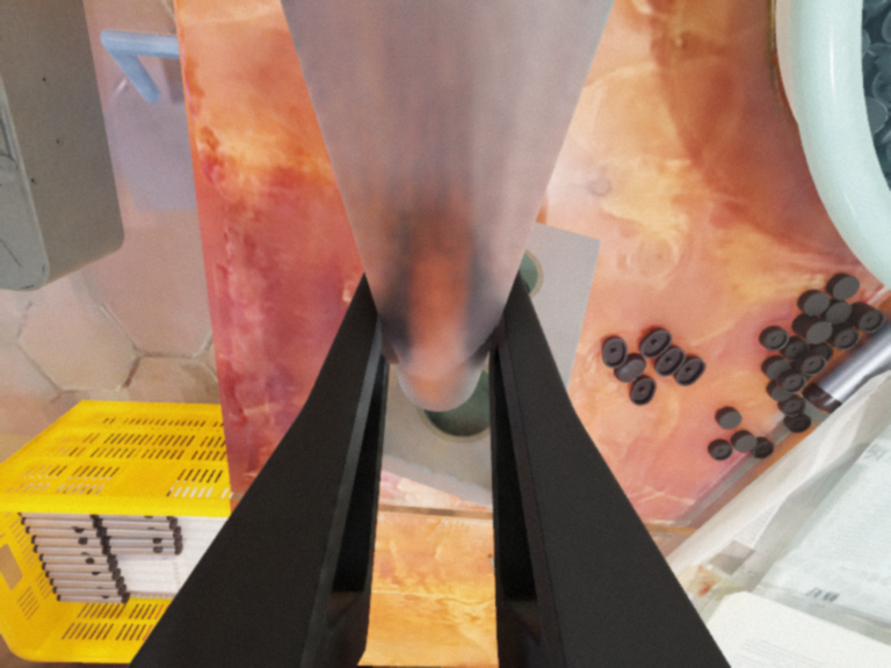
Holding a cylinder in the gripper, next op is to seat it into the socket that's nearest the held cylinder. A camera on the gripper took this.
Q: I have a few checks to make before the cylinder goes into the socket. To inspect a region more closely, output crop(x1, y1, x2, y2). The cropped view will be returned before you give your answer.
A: crop(200, 10, 680, 490)
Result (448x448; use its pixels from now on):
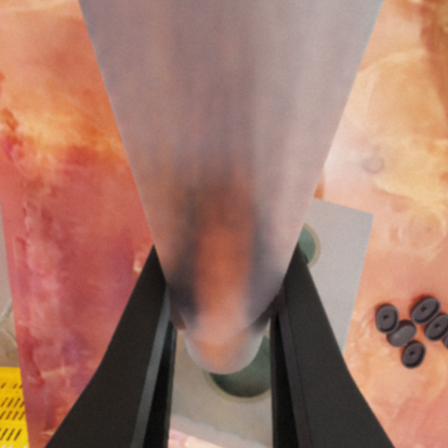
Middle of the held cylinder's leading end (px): (222, 336)
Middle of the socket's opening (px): (244, 361)
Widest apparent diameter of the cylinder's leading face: 75 px
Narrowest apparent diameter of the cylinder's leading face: 73 px
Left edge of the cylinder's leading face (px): (185, 331)
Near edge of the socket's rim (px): (239, 397)
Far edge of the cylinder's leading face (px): (228, 301)
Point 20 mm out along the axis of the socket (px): (249, 337)
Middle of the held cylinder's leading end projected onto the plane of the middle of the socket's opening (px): (220, 367)
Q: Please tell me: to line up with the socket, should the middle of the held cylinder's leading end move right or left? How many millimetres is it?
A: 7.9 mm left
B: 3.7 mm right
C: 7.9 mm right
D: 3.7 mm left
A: C
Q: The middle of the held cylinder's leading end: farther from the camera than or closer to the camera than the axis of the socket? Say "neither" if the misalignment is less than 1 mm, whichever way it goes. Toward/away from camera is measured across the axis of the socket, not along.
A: Closer
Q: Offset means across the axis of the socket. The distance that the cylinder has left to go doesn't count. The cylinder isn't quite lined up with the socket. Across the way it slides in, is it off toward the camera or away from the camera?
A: toward
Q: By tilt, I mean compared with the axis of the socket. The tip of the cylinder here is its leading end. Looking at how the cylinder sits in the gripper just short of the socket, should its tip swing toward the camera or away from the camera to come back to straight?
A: Its tip should swing 11° toward the camera.
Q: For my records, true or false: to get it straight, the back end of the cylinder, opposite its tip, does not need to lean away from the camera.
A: False
